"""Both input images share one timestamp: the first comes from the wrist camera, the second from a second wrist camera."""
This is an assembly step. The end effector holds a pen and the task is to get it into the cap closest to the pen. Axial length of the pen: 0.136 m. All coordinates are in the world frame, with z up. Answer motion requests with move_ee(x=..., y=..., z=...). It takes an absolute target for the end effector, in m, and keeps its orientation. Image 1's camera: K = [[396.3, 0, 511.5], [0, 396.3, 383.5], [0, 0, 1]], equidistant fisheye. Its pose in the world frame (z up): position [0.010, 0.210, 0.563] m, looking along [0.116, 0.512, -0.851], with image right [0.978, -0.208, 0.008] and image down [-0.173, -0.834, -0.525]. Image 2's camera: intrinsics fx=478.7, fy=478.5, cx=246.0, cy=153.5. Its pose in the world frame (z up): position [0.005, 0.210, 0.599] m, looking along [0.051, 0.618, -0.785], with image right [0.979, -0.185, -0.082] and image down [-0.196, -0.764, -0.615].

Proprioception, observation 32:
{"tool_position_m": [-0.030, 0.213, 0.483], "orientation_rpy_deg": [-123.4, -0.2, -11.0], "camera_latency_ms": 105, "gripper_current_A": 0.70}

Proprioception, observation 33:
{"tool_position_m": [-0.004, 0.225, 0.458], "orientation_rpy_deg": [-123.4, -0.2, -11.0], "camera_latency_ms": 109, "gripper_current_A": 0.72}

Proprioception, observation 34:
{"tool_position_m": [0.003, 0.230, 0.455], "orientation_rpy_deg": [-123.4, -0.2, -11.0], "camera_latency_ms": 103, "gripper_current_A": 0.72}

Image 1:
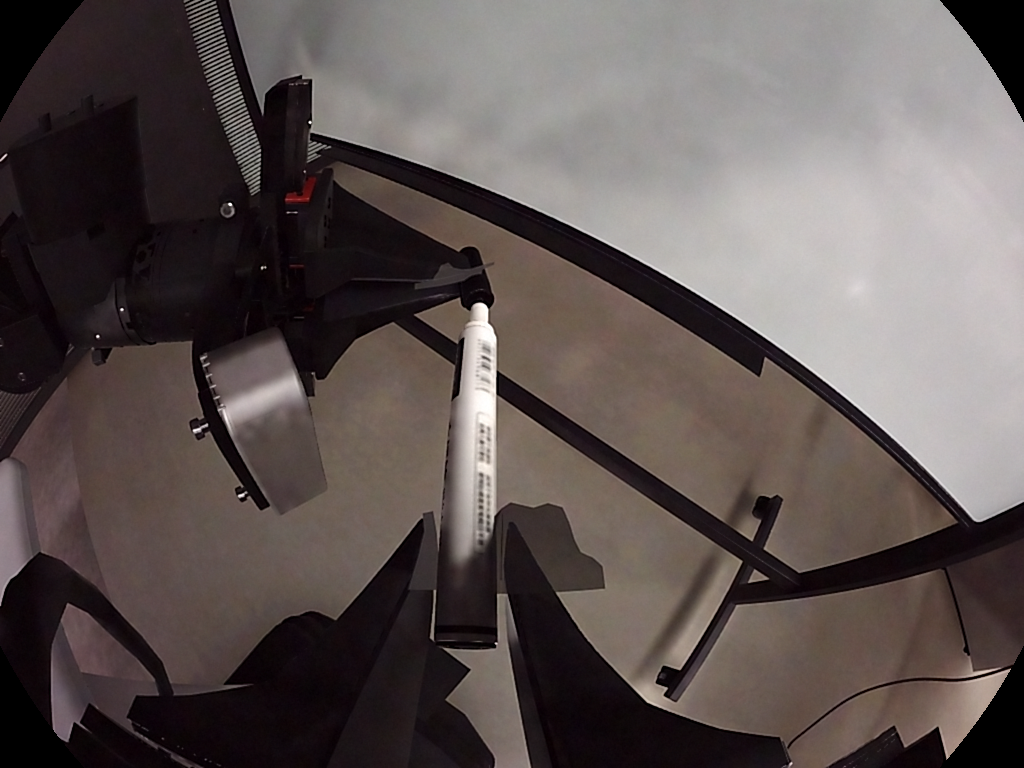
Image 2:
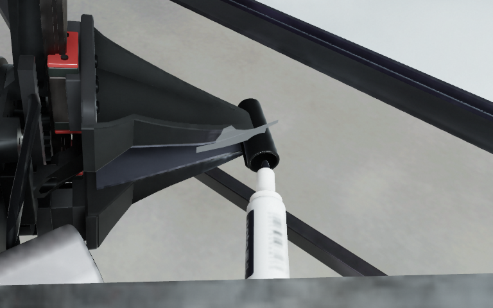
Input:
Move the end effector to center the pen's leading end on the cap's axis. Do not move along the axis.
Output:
move_ee(x=0.003, y=0.230, z=0.451)

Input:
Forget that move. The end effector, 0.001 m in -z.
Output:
move_ee(x=0.003, y=0.230, z=0.454)
